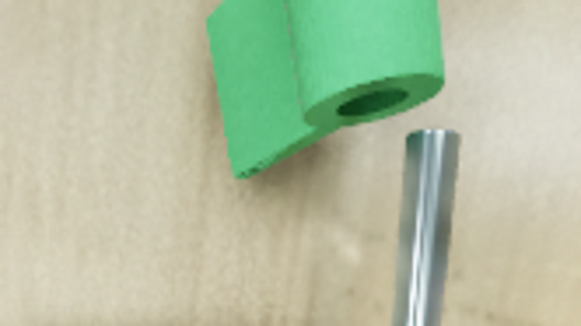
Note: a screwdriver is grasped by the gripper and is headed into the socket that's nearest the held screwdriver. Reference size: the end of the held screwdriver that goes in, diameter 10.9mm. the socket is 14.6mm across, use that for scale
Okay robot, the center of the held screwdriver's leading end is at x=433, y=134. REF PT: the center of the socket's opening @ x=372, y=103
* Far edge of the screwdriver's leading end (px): x=433, y=140
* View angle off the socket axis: 76°
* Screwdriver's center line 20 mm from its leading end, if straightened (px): x=444, y=242
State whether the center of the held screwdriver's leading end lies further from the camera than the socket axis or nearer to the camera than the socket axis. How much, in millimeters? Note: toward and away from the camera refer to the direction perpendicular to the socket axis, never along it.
Hard to tell from this view: somewhere between 10.0 mm nearer and 1.0 mm further. I'd look again from closer, or from another side.
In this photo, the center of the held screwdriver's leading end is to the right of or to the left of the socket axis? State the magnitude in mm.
11.0 mm right
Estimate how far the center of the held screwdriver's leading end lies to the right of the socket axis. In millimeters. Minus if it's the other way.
+11.0
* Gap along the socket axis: 8.6 mm
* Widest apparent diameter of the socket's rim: 75 px
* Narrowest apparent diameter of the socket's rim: 20 px
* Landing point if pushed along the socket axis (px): x=428, y=85
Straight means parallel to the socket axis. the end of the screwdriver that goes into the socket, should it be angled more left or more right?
left
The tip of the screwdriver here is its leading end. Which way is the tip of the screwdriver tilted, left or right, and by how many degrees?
Right, 12 degrees
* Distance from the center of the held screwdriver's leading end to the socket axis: 11.2 mm
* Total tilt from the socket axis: 12°
